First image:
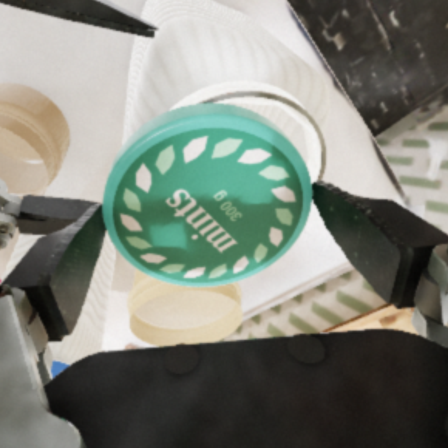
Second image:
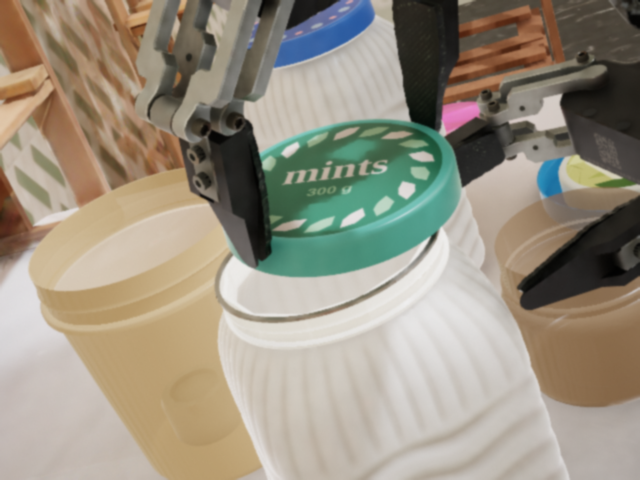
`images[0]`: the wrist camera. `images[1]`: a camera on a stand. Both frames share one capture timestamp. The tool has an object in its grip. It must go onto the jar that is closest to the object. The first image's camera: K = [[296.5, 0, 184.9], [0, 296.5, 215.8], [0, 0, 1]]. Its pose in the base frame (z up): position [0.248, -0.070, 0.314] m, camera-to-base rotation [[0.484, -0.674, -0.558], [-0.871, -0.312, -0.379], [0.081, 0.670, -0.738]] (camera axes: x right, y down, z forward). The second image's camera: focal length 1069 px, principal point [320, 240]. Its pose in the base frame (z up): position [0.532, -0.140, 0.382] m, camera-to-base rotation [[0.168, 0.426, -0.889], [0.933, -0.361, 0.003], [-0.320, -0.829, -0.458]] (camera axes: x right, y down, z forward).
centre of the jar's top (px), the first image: [234, 184]
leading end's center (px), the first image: [205, 202]
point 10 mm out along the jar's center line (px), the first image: [238, 197]
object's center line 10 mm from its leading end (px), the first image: [207, 215]
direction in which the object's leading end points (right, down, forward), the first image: [-0.05, -0.59, 0.80]
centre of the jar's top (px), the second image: [324, 248]
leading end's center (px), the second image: [341, 205]
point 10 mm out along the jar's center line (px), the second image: [316, 224]
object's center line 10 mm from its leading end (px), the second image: [335, 182]
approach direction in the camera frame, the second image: [0.32, 0.83, 0.46]
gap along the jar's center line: 8 mm
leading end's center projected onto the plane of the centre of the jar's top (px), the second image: [348, 225]
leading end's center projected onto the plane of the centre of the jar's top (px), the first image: [202, 191]
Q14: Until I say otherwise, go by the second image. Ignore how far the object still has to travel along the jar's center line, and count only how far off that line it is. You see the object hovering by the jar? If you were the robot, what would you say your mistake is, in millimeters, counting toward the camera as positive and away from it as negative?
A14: -10 mm
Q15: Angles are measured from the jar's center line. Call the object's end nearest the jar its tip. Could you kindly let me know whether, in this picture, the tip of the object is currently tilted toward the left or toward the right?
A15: The tip is tilted toward the left.
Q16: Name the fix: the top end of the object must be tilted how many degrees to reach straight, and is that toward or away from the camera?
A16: 4 degrees away from the camera
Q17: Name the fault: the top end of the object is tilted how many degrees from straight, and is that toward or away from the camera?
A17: 4 degrees toward the camera
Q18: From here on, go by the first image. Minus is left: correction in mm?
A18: 15 mm
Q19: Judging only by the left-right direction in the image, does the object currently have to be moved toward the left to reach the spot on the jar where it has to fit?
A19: No
